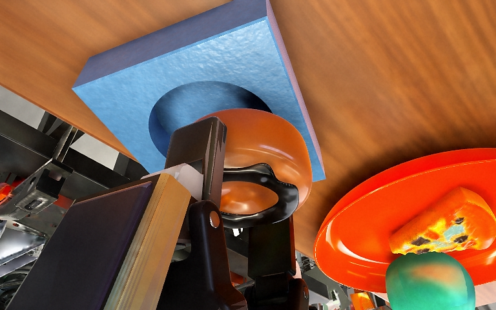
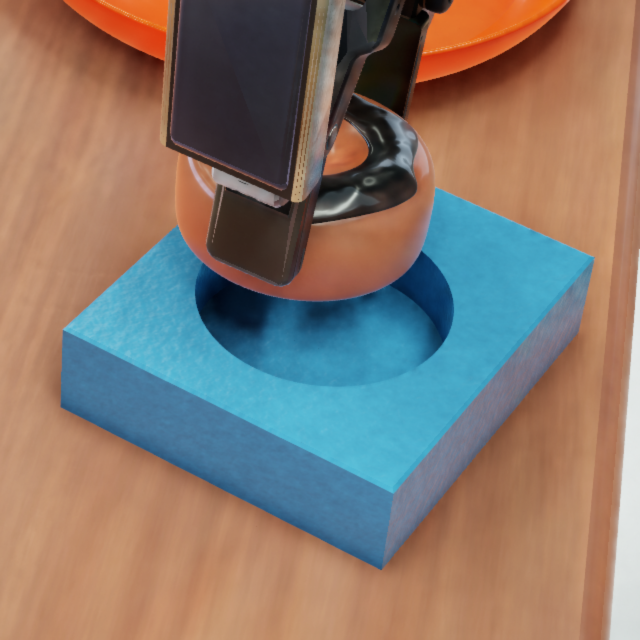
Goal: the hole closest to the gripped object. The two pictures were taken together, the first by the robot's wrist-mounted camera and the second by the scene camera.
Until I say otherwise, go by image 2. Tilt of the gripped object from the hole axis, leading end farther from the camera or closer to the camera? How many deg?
Closer, 3 degrees
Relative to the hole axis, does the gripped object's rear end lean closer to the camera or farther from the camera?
Farther
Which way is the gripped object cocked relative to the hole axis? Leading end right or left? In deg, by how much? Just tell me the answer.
Left, 1 degree
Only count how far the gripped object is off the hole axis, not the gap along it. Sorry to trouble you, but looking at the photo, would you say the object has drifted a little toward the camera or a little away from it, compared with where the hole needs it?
away
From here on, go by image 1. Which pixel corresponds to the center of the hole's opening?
(213, 134)
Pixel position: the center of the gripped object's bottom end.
(241, 153)
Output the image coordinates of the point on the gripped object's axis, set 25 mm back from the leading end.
(241, 199)
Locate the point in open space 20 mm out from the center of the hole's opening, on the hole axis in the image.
(210, 165)
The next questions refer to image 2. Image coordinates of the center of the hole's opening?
(324, 297)
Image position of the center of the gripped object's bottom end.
(299, 228)
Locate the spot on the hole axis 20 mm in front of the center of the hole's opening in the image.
(332, 232)
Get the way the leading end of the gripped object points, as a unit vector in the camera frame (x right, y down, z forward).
[-0.12, 0.78, 0.62]
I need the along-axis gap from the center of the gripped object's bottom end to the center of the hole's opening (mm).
11 mm
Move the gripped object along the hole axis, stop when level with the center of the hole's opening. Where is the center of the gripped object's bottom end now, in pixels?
(295, 263)
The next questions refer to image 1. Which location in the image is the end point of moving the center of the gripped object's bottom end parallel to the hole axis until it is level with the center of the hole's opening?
(241, 136)
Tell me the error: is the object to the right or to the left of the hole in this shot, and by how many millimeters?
To the right, 13 millimeters
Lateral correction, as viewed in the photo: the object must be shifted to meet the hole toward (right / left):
Left
